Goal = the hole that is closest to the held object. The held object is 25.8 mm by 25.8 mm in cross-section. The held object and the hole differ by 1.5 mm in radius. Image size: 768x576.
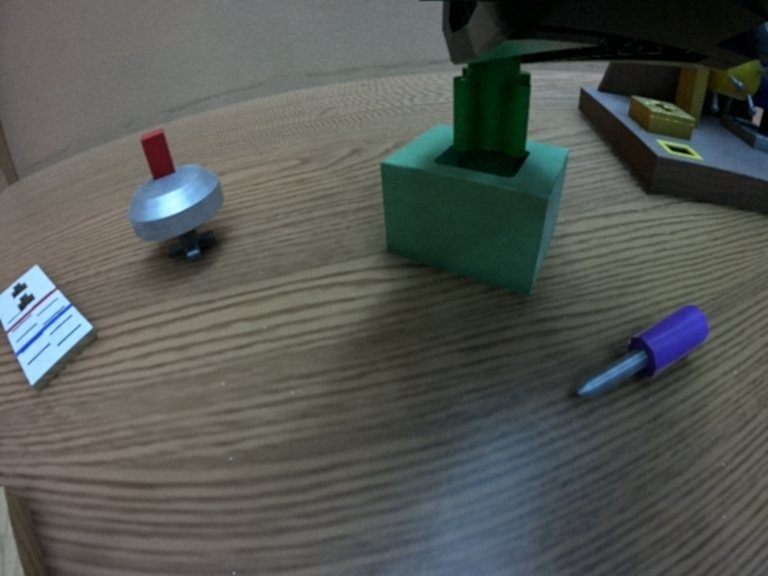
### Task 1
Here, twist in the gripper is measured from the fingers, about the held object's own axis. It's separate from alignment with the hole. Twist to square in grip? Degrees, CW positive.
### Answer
-32°
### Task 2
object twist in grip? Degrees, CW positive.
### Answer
+32°
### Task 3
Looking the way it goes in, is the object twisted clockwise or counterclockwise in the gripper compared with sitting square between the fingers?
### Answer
It's twisted clockwise in the gripper.
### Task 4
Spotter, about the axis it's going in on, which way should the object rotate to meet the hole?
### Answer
Clockwise
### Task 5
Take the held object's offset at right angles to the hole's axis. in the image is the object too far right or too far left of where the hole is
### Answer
too far right
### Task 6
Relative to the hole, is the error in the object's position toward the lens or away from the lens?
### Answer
Away from the lens
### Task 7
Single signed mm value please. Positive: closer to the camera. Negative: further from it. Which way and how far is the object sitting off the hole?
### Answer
-10.0
